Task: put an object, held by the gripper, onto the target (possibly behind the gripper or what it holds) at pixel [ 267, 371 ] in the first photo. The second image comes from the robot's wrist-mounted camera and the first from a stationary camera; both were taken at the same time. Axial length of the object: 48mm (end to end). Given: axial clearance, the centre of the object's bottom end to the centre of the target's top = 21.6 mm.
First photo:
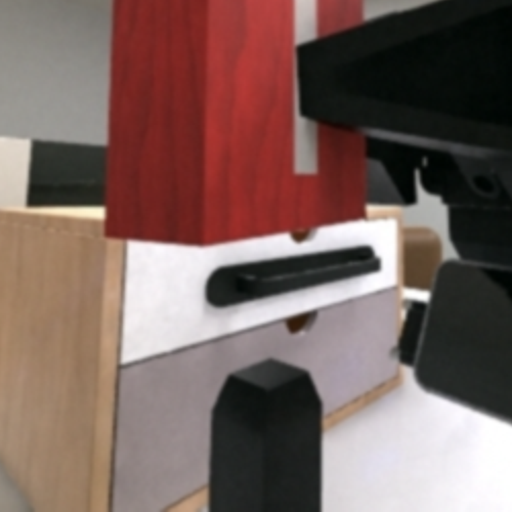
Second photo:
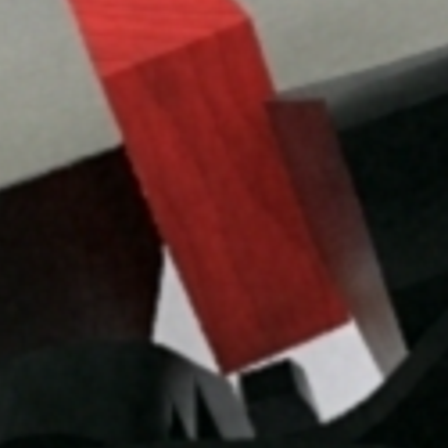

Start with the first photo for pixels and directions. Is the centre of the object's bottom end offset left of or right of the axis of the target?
left
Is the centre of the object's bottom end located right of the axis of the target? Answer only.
no
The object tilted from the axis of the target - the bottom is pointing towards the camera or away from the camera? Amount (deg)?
away, 1°
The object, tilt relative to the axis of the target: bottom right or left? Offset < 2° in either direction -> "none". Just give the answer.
none
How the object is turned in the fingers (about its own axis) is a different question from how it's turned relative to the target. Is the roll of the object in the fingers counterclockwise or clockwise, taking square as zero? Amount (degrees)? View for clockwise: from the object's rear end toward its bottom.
counterclockwise, 12°
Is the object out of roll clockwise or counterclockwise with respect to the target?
counterclockwise
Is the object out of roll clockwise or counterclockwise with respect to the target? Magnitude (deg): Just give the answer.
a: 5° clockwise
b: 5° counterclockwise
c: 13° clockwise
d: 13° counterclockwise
d
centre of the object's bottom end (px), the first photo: (258,227)
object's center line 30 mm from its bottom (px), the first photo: (259,46)
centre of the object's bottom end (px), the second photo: (247,277)
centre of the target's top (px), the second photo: (267,380)
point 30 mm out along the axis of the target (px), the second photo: (212,242)
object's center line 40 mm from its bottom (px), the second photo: (162,49)
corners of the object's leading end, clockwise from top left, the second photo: (161,237), (266,194), (352,323), (222,379)
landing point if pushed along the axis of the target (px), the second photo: (284,374)
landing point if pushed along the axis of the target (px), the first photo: (254,367)
